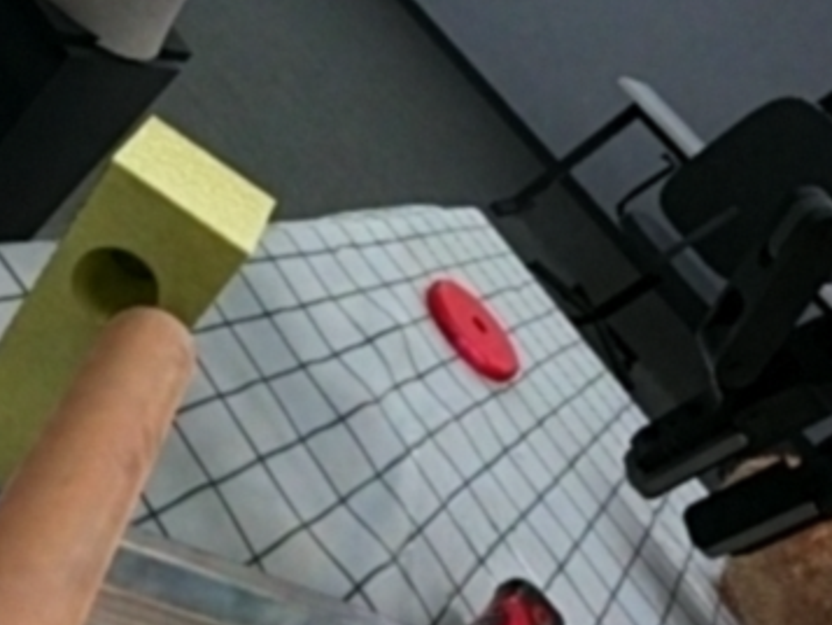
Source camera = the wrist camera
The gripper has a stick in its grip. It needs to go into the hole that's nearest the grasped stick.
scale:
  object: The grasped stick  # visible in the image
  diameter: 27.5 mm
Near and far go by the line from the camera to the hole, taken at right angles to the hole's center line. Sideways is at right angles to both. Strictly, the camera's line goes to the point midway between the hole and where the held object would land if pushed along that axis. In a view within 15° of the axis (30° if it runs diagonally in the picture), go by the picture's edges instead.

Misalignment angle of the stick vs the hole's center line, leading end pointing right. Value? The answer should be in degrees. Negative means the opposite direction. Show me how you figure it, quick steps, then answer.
Leading end at (150, 347)
50 mm back along its center line: (92, 457)
If it were straight, that would be at (91, 453)
The difference has a component of 3.0 px right
At about 4.23 px/mm, that's 3.0 / 4.23 = 0.7 mm
Its rear end leans asin(0.7 / 50) = 1° that way, so its leading end points left
So: -1
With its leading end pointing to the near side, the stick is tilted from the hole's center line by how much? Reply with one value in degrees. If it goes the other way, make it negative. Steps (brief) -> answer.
If it were straight, the stick would be seen about 35° from end-on
It's seen about 36° from end-on
Its rear end leans 36 - 35 = 1° to the far side, so its leading end points to the near side
So: +1
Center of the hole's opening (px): (114, 288)
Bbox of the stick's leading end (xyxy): [104, 304, 197, 388]
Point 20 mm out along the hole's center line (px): (93, 319)
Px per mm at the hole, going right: 3.2
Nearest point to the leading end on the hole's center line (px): (84, 331)
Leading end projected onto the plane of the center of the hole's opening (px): (174, 302)
